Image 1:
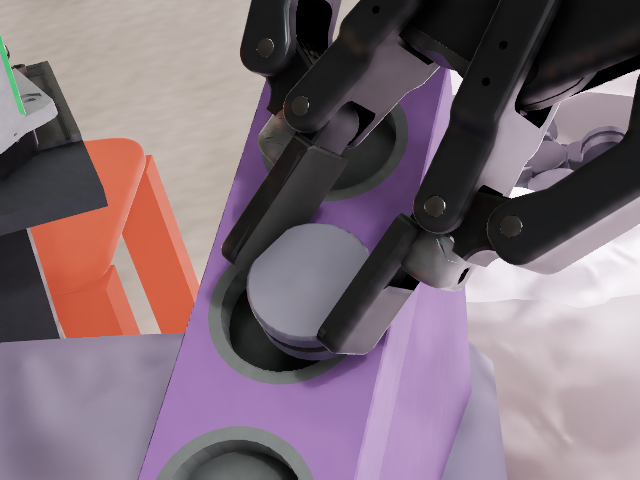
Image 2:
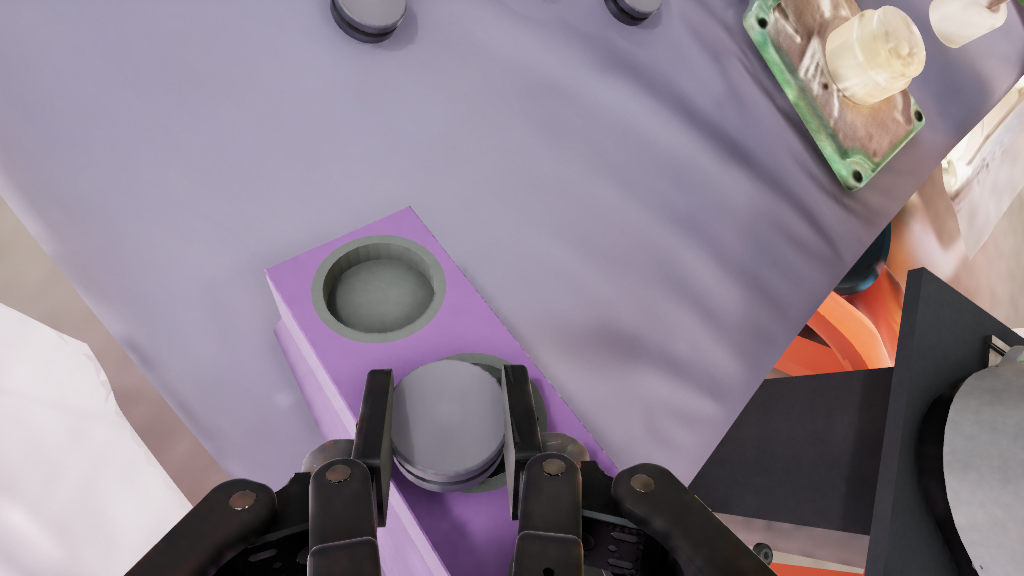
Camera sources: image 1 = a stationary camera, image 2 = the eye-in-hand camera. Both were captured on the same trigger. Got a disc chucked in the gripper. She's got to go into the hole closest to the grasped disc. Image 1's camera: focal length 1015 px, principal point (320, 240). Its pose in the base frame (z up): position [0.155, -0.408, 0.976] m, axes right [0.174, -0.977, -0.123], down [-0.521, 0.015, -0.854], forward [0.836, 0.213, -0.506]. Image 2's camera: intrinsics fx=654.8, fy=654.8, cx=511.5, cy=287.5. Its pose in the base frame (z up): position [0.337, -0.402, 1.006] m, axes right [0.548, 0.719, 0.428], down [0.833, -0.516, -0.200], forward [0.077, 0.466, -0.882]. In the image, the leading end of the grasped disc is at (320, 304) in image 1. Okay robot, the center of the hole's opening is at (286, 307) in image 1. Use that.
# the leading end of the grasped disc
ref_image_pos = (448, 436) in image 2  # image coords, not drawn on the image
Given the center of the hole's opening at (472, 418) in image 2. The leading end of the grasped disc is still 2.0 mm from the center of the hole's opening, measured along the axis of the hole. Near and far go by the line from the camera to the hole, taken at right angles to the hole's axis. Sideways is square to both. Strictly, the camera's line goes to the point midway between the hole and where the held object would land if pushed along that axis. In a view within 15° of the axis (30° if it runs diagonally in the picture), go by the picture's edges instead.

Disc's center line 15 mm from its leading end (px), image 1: (310, 280)
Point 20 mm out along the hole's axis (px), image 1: (271, 274)
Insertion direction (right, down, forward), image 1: [0.17, 0.48, 0.86]
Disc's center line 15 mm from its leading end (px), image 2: (448, 414)
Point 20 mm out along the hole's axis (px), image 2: (475, 388)
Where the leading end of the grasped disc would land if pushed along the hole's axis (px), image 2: (448, 439)
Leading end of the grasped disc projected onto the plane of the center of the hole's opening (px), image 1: (321, 307)

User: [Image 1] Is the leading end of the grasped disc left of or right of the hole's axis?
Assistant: Right

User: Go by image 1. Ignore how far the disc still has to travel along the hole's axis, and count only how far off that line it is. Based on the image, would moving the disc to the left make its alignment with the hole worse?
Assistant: No

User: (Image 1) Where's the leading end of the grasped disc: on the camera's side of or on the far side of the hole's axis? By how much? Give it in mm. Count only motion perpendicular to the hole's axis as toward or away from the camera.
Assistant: Camera's side, 4.2 mm

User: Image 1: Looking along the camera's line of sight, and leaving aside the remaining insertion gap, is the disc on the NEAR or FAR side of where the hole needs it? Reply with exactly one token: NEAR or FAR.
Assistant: NEAR
